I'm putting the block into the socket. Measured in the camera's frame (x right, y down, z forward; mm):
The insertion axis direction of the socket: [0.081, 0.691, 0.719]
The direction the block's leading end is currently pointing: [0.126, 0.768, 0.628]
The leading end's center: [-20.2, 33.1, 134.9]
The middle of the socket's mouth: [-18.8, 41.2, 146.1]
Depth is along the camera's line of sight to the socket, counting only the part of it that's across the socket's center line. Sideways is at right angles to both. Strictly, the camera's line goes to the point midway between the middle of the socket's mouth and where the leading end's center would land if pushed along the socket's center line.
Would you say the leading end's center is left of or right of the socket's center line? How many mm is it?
1 mm left
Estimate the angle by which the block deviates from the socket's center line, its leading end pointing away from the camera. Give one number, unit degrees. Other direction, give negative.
-7.3
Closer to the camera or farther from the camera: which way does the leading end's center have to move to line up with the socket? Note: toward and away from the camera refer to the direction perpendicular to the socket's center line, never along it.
farther
